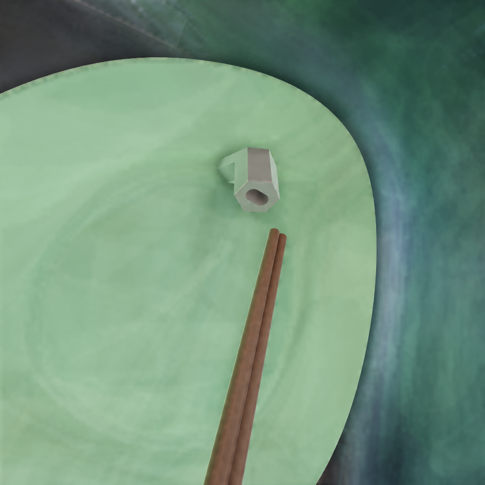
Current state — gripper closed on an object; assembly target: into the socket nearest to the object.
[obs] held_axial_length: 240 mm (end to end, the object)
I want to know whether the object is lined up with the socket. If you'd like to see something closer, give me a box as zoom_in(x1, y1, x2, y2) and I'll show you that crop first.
zoom_in(180, 140, 330, 290)
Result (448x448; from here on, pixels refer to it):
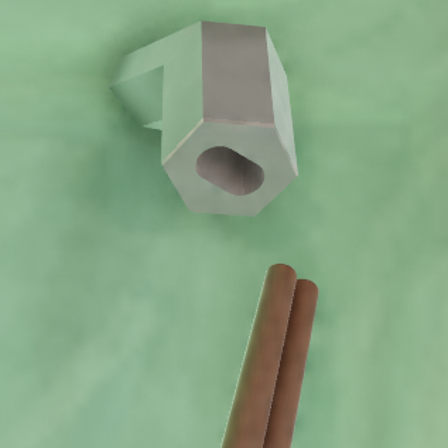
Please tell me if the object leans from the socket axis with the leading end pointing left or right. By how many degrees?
14 degrees right
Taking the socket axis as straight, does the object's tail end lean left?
Yes
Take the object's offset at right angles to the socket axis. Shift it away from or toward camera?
Toward
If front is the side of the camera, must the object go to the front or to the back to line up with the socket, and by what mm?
To the front, 5.6 mm.
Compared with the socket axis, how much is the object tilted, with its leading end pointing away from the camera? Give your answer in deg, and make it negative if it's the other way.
-1
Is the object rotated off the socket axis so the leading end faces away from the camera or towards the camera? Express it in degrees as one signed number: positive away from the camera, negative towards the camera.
-1
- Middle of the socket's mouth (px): (230, 171)
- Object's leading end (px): (293, 279)
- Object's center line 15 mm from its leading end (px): (272, 372)
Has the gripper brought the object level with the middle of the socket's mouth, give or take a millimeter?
No
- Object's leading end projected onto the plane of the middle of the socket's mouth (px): (285, 197)
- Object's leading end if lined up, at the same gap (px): (233, 253)
